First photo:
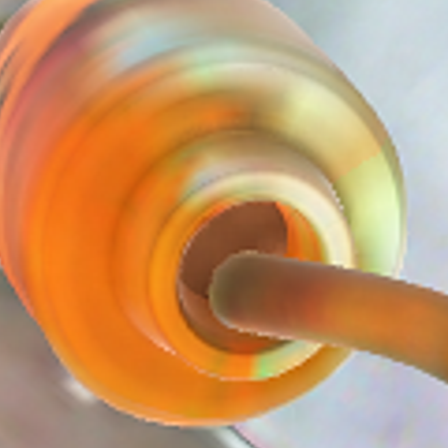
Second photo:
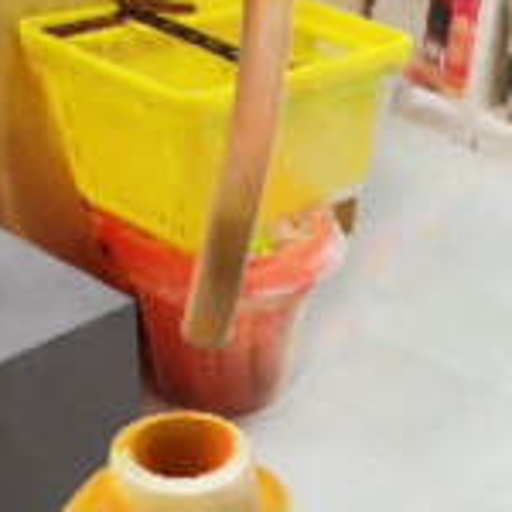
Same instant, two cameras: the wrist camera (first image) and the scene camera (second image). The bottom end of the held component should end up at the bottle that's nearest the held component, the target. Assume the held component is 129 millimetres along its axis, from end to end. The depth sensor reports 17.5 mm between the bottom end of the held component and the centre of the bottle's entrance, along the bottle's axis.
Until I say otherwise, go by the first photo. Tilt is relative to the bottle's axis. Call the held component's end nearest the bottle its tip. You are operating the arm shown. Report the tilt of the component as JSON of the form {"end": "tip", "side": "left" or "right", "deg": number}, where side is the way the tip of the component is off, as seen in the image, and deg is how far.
{"end": "tip", "side": "left", "deg": 10}
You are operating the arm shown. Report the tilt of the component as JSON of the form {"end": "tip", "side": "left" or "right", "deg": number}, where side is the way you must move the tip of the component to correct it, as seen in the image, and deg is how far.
{"end": "tip", "side": "right", "deg": 10}
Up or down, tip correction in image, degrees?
Up 4°
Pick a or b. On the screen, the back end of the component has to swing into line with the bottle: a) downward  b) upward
a
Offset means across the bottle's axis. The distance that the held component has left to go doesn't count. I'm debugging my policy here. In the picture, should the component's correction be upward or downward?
Downward
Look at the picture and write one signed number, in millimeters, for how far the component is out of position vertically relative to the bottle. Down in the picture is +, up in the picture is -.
-3.4 mm
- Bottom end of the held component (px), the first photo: [243, 288]
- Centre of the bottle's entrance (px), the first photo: [254, 276]
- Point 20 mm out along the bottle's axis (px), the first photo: [294, 329]
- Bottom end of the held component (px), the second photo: [205, 337]
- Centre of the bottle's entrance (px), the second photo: [182, 447]
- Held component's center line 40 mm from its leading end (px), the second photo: [231, 84]
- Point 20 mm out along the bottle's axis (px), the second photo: [180, 337]
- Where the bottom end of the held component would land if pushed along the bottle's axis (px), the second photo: [205, 431]
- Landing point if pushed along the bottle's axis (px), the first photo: [212, 245]
